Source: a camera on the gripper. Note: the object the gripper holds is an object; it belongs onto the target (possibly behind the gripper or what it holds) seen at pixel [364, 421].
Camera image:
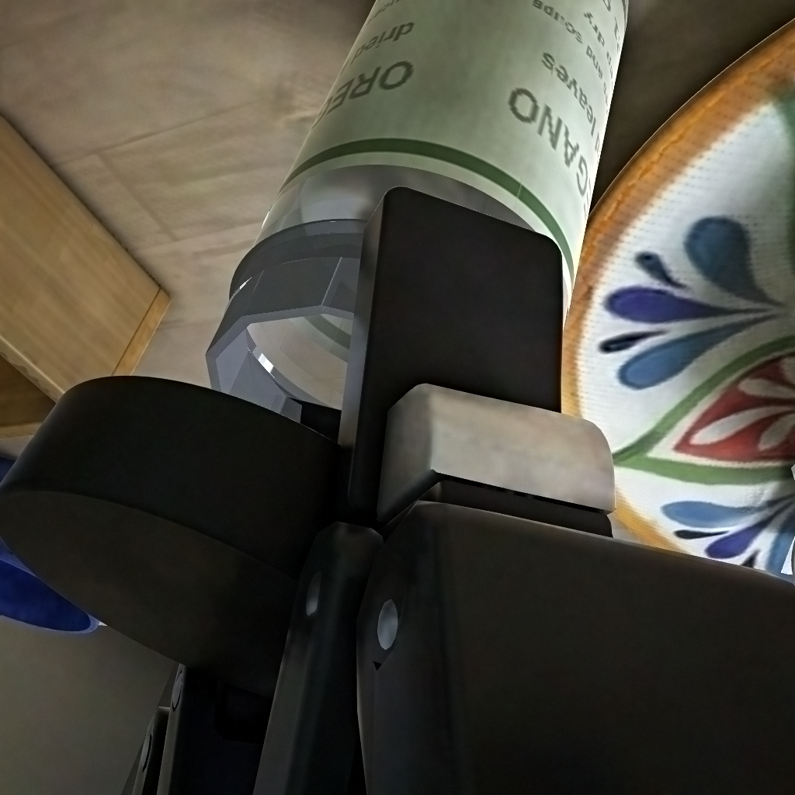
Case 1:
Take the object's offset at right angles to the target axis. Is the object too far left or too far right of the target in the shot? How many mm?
Left, 9.0 mm

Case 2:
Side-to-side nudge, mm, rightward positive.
9.0 mm

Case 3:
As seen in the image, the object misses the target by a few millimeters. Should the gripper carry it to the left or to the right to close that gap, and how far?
To the right, 9.0 mm

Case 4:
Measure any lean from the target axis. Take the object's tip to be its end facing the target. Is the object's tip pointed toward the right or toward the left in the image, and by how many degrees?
Toward the right, 5°

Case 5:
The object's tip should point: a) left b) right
a

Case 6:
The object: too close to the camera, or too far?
Too close

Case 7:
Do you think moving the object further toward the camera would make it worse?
Yes

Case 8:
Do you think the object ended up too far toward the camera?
Yes

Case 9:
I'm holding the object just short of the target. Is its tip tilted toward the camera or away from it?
Toward the camera.
